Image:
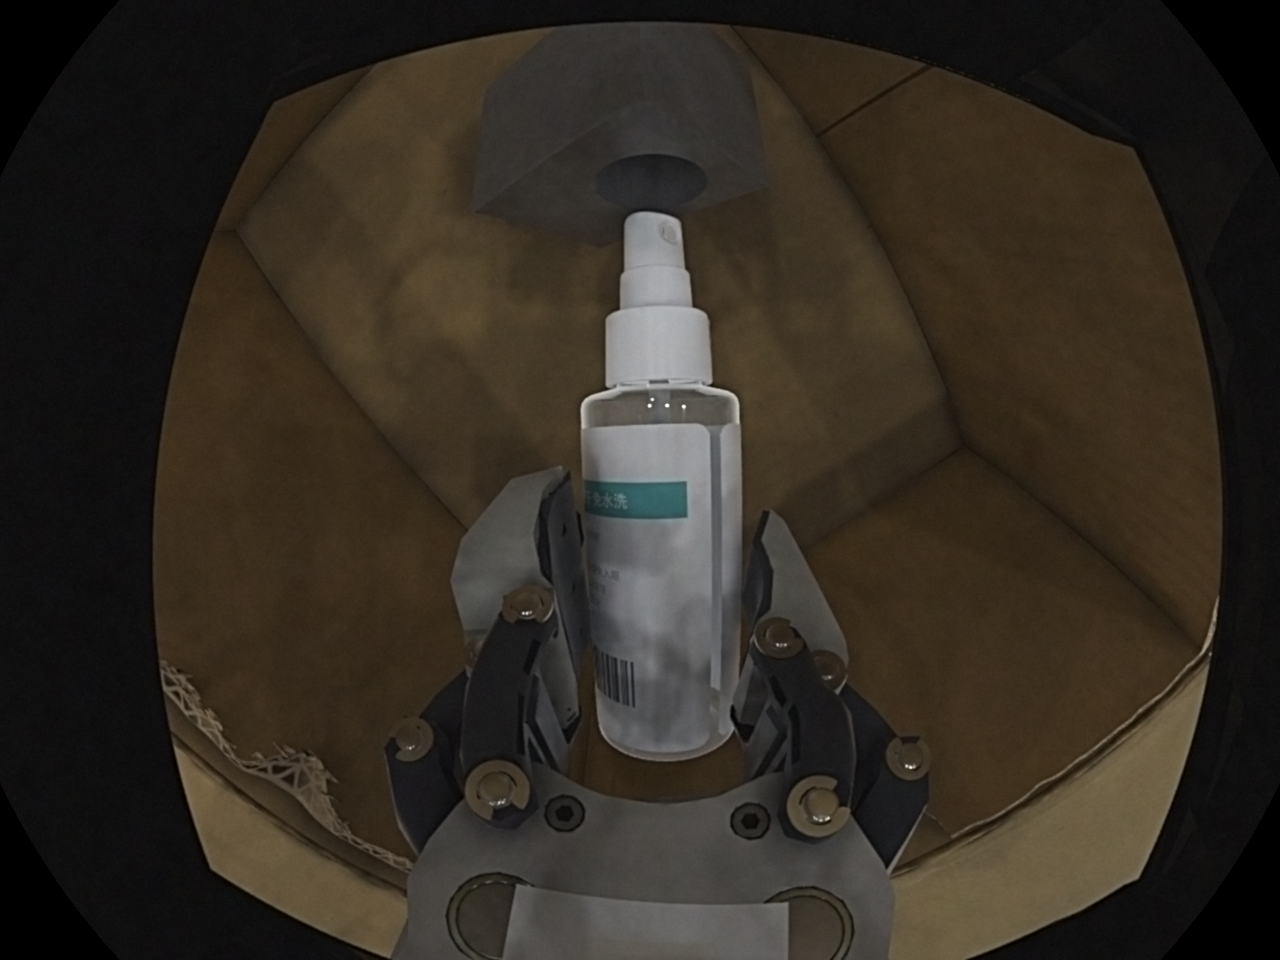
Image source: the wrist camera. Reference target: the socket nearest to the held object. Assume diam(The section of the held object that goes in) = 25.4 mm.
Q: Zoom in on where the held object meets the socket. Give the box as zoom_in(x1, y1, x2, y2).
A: zoom_in(470, 0, 1080, 610)
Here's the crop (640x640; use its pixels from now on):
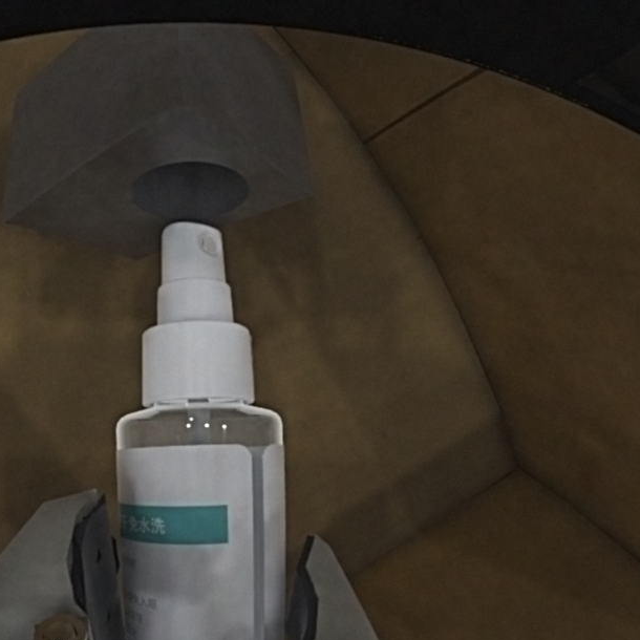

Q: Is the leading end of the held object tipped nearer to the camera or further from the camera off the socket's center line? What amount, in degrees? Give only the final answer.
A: nearer, 1.0°

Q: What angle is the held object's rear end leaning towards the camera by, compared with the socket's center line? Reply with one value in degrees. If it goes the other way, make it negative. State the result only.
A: -1.0

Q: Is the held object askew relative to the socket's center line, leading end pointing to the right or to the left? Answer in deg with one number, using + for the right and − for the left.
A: 0.1

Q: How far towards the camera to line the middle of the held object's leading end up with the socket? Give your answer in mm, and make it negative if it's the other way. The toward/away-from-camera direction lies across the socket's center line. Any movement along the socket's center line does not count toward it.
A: 14.8

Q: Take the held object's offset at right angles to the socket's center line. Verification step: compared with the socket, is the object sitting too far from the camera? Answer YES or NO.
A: YES

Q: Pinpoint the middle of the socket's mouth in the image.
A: [189, 193]

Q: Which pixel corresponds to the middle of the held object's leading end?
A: [191, 231]

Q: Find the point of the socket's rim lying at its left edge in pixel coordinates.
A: [130, 196]

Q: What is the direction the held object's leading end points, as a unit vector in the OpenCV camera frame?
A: [-0.03, -1.00, -0.09]

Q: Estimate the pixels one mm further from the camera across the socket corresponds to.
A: 2.1

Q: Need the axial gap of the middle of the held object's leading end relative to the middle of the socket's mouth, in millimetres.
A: 3.0 mm

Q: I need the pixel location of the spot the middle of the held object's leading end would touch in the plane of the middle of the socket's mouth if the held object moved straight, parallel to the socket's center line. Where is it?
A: [191, 221]

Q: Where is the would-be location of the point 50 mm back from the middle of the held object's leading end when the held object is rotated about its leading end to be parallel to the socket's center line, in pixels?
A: [199, 426]
